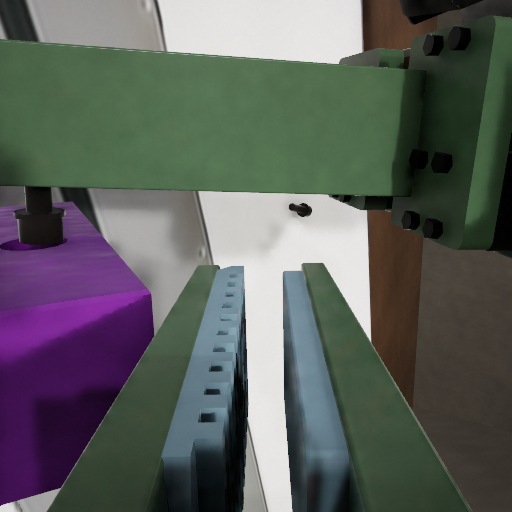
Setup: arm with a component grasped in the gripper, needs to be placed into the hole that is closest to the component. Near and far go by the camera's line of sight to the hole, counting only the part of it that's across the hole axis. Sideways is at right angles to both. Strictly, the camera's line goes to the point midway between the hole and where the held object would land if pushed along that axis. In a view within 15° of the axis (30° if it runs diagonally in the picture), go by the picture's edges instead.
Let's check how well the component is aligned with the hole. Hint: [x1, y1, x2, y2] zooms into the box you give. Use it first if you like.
[0, 150, 160, 310]
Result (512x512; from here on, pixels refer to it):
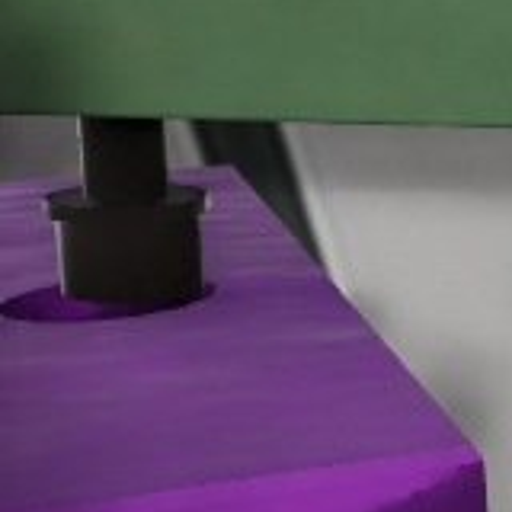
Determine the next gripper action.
Swing the component's tail end 3 degrees left, pivoting on its leading end. Move the component 1.5 mm left. Then push it straight in.
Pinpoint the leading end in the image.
(134,288)
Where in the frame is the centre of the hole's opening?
(109,297)
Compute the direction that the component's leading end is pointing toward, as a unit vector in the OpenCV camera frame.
[-0.03, 0.97, 0.25]
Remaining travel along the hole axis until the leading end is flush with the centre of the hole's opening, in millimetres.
0.5 mm
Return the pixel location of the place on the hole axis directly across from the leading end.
(108,289)
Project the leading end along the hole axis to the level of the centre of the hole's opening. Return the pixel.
(135,296)
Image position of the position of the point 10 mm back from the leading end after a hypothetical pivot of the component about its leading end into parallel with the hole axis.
(114,130)
